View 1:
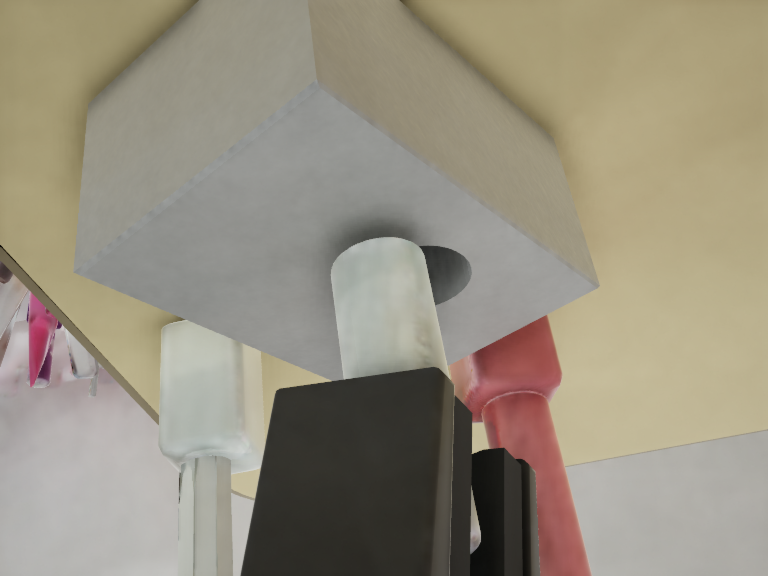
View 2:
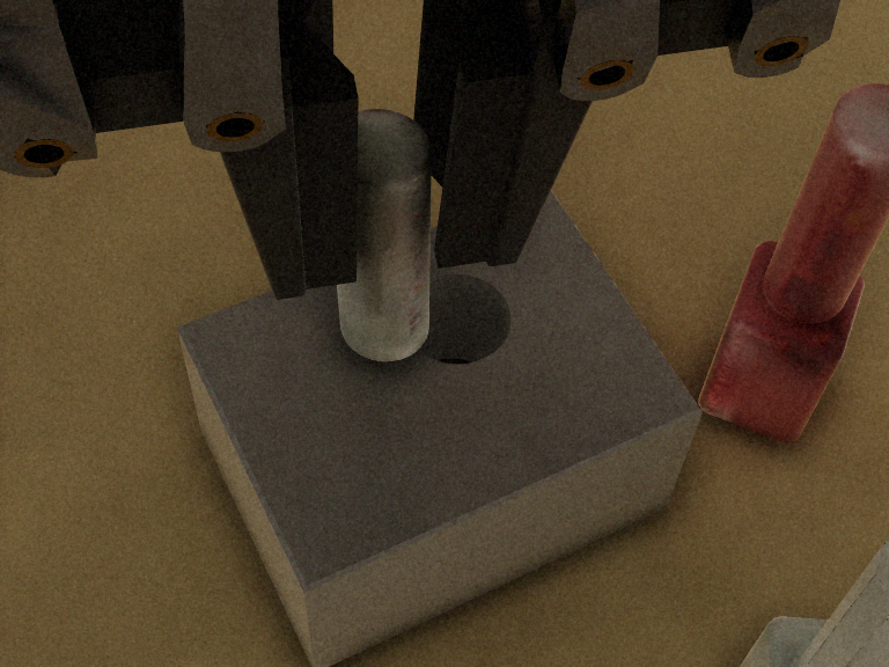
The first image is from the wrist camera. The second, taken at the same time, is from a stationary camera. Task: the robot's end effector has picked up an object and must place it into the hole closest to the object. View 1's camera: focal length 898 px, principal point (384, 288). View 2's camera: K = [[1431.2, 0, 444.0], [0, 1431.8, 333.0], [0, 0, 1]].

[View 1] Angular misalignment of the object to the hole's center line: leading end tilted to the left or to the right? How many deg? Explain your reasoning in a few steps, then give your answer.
Leading end at (376, 259)
10 mm back along its center line: (386, 312)
If it were straight, that would be at (384, 313)
The difference has a component of 1.8 px to the right
At about 6.66 px/mm, that's 1.8 / 6.66 = 0.3 mm
Its rear end leans asin(0.3 / 10) = 2° that way, so its leading end points to the left
Final answer: left, 2°
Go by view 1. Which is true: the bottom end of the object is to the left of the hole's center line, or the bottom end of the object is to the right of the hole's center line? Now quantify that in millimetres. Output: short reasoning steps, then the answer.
Leading end at (376, 259), hole at (418, 279)
Gap along the axis ≈ 3.0 mm
Pushed straight in, it lands at (374, 244)
Its miss has a component of 37.7 px to the left
Scale that way ≈ 6.12 px/mm
Offset = 37.7 / 6.12 = 6.2 mm
Final answer: left, 6.2 mm
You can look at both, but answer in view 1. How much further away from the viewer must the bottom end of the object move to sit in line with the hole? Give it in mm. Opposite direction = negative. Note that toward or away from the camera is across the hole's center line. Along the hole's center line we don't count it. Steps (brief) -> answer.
View 1: leading end at (376, 259), hole at (418, 279)
View 2: leading end at (384, 329), hole at (457, 317)
Let g be the gap along the axis, d the offset away from view 1's camera, and s the offset to the right in view 1
s ≈ -6.2 mm
In view 1 it looks -4.1 mm out along the axis: 0.83 g + 0.56 d + 0.01 s = -4.1
In view 2 it looks -12.0 mm across the axis (right is positive): 1.0 d + 0.08 s = -12.0
Solving: g = 2.9 mm, d = -11.5 mm
Final answer: +11.5
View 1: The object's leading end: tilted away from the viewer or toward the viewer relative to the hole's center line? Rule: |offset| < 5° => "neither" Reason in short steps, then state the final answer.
If it were straight, the object would be seen about 54° from end-on
It's seen about 54° from end-on
Its rear end leans 54 - 54 = 0°
Final answer: neither
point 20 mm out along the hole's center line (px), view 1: (436, 383)
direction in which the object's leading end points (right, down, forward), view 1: [-0.15, -0.81, 0.56]
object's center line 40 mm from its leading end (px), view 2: (384, 175)
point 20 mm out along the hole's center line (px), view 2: (462, 250)
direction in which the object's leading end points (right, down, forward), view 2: [-0.03, 0.55, 0.83]
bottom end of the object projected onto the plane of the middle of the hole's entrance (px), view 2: (384, 338)
